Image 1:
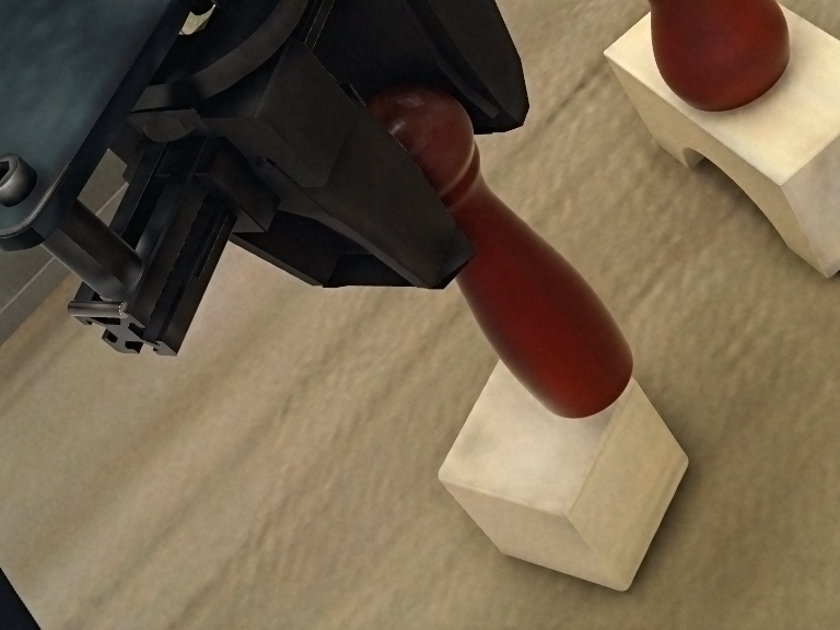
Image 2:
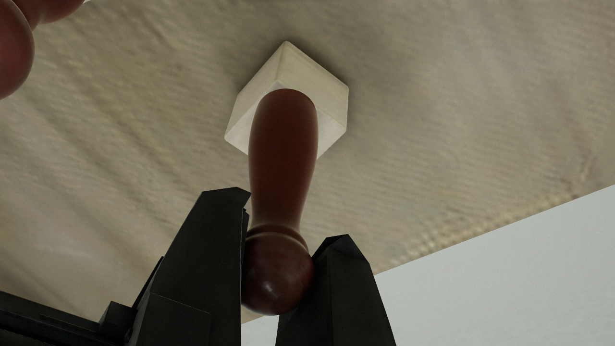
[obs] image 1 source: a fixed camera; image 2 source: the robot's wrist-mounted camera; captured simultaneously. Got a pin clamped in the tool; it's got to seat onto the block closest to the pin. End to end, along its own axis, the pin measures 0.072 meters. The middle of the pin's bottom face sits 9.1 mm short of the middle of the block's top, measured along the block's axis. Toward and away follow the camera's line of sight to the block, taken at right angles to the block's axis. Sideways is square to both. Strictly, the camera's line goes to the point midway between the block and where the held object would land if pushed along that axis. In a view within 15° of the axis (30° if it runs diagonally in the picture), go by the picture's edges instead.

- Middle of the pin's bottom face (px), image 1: [585, 375]
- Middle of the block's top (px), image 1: [531, 425]
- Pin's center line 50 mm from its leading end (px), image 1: [453, 202]
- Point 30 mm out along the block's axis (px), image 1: [453, 333]
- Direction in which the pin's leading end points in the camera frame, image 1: [0.47, 0.54, 0.70]
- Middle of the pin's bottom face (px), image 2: [286, 113]
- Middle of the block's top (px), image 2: [284, 136]
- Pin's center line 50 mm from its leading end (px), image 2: [275, 229]
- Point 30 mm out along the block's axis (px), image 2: [275, 196]
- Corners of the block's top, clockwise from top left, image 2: [276, 80], [347, 131], [291, 185], [222, 140]
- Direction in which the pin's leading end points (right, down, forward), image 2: [0.03, -0.61, 0.79]
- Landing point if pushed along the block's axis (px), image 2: [288, 97]
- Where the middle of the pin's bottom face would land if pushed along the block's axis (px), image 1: [606, 402]
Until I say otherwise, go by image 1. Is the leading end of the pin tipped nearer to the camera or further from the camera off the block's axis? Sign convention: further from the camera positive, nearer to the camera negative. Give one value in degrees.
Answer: 2
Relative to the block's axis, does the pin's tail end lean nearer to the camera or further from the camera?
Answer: Nearer
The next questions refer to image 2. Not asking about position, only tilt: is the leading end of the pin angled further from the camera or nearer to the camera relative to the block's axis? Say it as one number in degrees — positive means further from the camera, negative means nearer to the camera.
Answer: 1
